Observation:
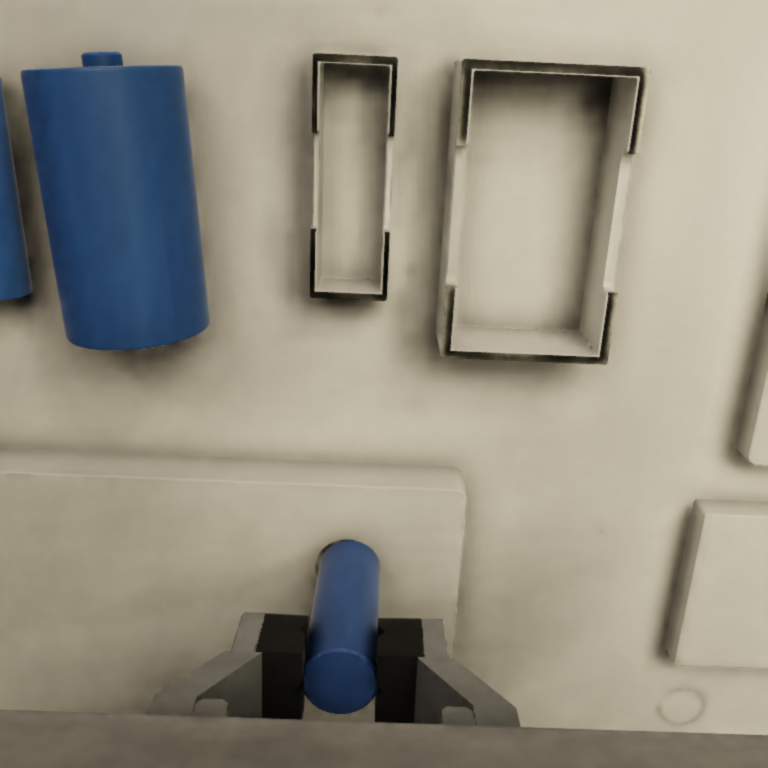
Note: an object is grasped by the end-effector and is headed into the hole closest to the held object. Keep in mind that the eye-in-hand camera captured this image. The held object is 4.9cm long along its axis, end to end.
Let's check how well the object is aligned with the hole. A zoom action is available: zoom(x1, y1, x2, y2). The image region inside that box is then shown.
zoom(190, 488, 470, 768)
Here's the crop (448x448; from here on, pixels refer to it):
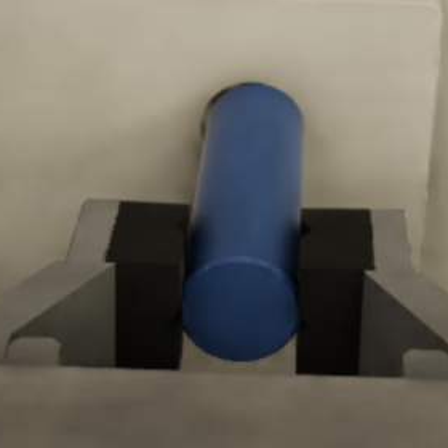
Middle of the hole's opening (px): (251, 128)
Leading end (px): (255, 126)
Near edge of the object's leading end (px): (259, 82)
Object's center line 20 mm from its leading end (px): (250, 191)
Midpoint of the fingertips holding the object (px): (245, 242)
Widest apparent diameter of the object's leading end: 97 px
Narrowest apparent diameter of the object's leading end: 87 px
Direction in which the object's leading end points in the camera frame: [0.00, -0.28, 0.96]
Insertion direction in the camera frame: [0.00, -0.36, 0.93]
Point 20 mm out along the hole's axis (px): (246, 201)
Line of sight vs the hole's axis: 33.6°
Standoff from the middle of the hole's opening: 0.0036 m
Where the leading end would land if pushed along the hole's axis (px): (256, 114)
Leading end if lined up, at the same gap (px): (250, 140)
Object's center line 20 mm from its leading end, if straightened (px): (250, 201)

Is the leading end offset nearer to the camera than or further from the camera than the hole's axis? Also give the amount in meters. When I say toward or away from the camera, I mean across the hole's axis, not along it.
Nearer, 0.0027 m

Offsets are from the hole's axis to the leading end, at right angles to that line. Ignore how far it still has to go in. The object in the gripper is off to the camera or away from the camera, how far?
To the camera, 2.7 mm.

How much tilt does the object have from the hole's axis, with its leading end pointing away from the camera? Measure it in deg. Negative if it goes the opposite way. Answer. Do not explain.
+4.9

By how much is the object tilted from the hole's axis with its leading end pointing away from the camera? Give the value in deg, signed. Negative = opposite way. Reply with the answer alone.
+4.9

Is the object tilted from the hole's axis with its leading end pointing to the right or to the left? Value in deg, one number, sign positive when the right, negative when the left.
+0.5
